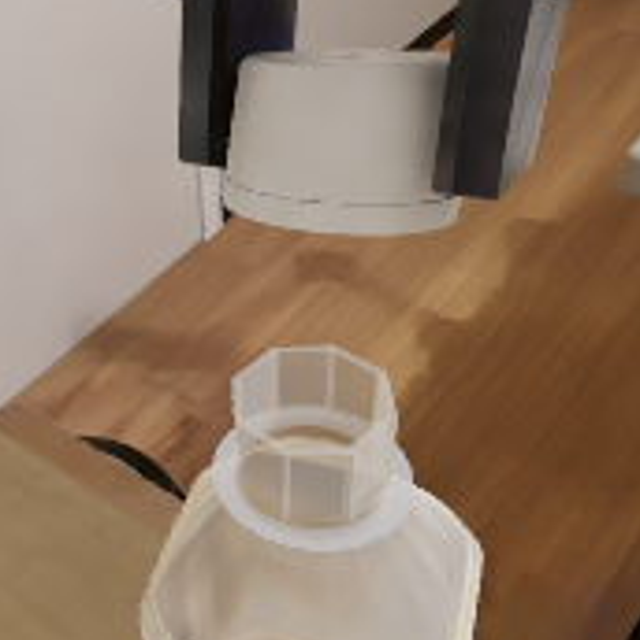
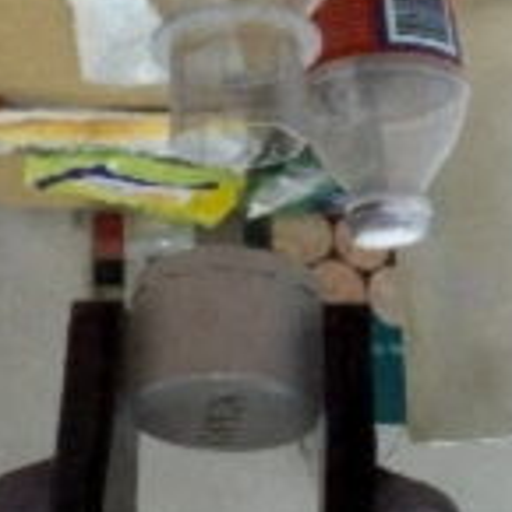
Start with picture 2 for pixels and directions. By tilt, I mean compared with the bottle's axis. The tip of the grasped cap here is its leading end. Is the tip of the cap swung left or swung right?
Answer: It's swung right.
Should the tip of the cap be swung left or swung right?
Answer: It should be swung left.
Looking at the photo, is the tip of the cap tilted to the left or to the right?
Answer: To the right.
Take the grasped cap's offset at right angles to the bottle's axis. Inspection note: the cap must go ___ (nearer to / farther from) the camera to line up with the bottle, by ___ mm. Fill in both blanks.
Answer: Farther from, 10.3 mm
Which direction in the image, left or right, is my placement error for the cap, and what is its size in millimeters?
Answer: Left, 2.2 mm
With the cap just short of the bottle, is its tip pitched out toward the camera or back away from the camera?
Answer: Back away from the camera
